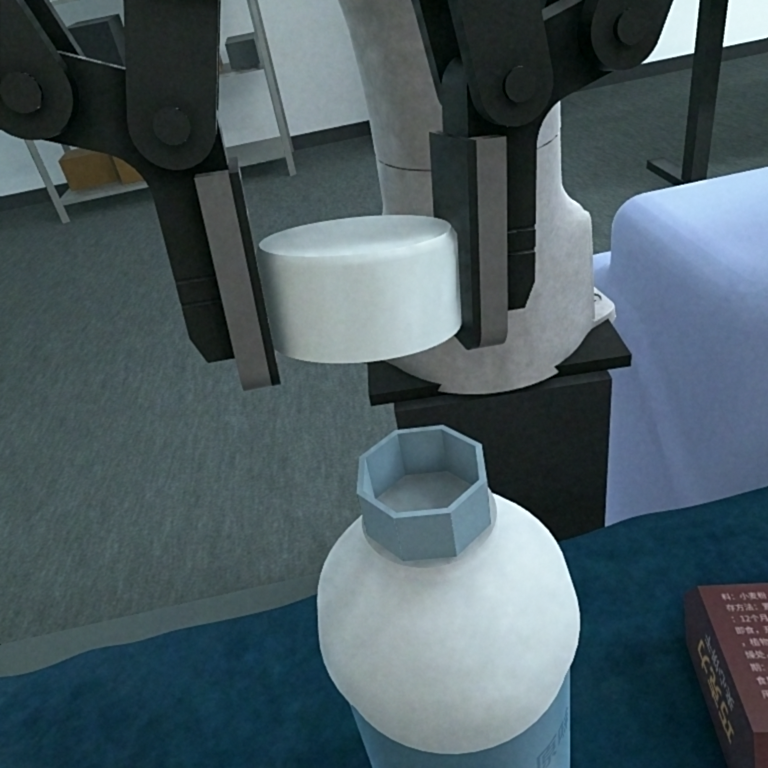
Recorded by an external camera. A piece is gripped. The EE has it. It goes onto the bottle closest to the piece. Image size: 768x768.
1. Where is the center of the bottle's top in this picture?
(420, 468)
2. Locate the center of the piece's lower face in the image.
(365, 326)
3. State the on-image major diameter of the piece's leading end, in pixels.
193 px
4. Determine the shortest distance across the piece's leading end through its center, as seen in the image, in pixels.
62 px
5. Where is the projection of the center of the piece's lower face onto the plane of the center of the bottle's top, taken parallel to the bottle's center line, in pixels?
(396, 475)
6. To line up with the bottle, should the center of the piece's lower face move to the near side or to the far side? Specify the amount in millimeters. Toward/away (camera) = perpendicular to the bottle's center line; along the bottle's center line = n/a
Far side, 0.8 mm
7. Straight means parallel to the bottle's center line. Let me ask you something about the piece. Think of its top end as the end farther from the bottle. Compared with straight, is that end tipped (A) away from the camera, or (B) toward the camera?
A
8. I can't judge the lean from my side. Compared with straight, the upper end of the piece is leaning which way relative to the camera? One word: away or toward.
away
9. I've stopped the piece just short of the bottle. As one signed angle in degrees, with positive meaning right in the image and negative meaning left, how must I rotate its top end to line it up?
-5°
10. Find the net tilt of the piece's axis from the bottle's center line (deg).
12°
